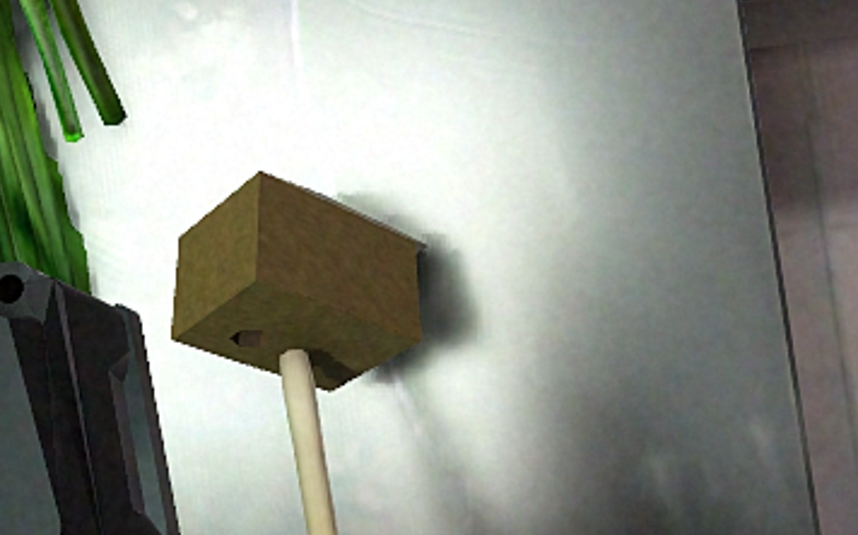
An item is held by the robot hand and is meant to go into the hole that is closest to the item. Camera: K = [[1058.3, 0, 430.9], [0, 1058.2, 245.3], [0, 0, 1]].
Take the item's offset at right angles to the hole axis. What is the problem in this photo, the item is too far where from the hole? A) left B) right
B
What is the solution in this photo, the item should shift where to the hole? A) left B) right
A
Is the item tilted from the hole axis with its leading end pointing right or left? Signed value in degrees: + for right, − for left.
-9.1
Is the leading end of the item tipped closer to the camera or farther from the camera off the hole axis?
closer
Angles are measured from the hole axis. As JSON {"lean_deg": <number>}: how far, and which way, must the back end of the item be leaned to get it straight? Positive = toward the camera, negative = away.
{"lean_deg": 2.8}
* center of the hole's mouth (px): (250, 339)
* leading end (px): (292, 350)
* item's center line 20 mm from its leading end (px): (306, 435)
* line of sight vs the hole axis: 61.4°
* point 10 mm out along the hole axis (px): (249, 380)
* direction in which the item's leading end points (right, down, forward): [-0.21, -0.85, 0.48]
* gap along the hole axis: 3 mm
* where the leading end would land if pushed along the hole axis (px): (292, 338)
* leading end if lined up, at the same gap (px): (250, 351)
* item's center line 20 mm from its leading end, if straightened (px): (291, 435)
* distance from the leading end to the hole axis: 9 mm
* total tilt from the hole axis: 9.5°
